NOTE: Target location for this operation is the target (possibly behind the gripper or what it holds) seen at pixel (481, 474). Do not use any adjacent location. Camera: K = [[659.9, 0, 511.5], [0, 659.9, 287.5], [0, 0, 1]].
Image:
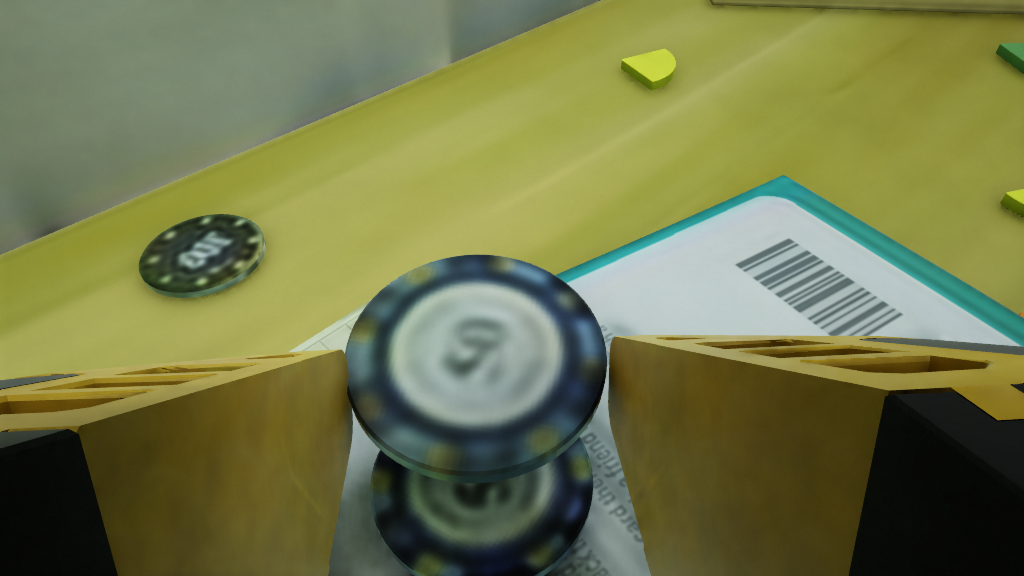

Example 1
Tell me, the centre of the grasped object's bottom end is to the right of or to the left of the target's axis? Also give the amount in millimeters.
1 mm right

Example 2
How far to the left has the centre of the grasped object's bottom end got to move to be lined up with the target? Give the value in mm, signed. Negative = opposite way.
1

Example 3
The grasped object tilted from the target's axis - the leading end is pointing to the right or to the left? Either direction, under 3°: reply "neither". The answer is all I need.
neither

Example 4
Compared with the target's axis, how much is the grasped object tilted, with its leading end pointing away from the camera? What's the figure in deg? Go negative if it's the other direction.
7

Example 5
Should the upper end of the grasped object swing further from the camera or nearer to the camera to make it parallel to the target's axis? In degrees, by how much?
7° further

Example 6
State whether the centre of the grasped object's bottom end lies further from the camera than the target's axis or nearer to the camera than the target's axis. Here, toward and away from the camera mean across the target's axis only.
further

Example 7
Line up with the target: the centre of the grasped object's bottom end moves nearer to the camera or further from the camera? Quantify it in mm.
4 mm nearer
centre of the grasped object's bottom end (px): [476, 361]
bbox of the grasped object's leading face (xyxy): [347, 265, 604, 484]
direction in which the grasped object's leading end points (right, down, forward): [-0.01, 0.63, 0.78]
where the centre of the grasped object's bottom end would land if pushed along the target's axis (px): [483, 453]
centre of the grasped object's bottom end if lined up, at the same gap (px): [474, 382]
